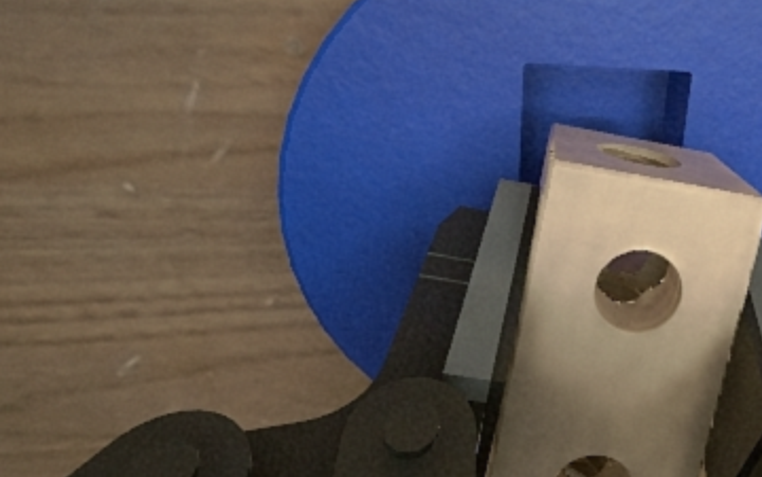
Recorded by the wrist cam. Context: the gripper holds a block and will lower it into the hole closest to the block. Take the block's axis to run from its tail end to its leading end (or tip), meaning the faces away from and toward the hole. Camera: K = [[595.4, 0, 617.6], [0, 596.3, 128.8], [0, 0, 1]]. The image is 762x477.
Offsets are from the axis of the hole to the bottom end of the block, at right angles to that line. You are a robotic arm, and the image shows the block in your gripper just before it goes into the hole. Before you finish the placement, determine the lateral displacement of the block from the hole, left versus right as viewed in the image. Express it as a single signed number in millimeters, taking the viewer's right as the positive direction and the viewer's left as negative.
-2.8 mm
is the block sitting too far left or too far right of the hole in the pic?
too far left
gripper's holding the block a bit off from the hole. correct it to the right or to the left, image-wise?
to the right
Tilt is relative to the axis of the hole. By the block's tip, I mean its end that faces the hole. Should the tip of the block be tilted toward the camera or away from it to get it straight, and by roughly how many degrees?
Toward the camera, 10°
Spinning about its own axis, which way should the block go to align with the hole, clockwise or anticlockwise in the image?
It should go anticlockwise.
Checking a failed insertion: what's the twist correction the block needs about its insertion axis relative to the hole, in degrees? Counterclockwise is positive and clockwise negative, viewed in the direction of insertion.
8°
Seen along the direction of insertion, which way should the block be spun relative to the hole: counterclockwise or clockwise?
It should be spun counterclockwise.
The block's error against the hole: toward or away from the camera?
Away
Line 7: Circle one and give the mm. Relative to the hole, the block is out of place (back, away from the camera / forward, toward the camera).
Back, away from the camera, 7.2 mm
